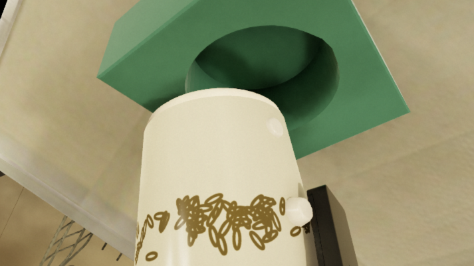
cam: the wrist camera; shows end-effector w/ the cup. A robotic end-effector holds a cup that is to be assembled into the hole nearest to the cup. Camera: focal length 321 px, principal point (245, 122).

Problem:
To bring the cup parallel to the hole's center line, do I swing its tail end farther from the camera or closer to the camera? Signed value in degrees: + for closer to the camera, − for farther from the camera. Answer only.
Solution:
10

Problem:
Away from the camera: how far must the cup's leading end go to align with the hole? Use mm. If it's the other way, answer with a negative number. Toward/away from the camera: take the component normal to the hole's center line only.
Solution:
-13.2

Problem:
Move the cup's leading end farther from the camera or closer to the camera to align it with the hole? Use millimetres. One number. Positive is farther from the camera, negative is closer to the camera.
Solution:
-13.2

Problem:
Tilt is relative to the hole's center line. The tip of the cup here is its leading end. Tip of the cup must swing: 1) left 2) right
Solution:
2

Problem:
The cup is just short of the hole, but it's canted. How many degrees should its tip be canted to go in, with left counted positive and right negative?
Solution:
-4°

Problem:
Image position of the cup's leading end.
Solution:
(215, 124)

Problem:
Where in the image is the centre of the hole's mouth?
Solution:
(263, 90)

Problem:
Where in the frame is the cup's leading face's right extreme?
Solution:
(278, 116)

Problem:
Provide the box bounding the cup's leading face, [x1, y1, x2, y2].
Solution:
[148, 85, 278, 151]

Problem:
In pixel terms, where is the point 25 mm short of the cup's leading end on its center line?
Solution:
(220, 176)

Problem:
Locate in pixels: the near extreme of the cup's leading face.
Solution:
(208, 85)

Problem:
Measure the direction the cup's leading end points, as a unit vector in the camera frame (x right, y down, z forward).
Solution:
[-0.13, -0.86, 0.49]

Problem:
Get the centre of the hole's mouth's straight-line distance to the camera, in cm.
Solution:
14.0 cm

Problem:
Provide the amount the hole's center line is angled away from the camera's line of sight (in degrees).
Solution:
46

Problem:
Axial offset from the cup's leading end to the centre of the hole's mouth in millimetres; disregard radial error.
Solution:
6.2 mm

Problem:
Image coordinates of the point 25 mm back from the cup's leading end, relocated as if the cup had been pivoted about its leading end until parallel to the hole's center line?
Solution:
(215, 172)

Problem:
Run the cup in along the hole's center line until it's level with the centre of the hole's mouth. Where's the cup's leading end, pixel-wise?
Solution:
(215, 113)

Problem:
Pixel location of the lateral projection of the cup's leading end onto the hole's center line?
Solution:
(264, 101)
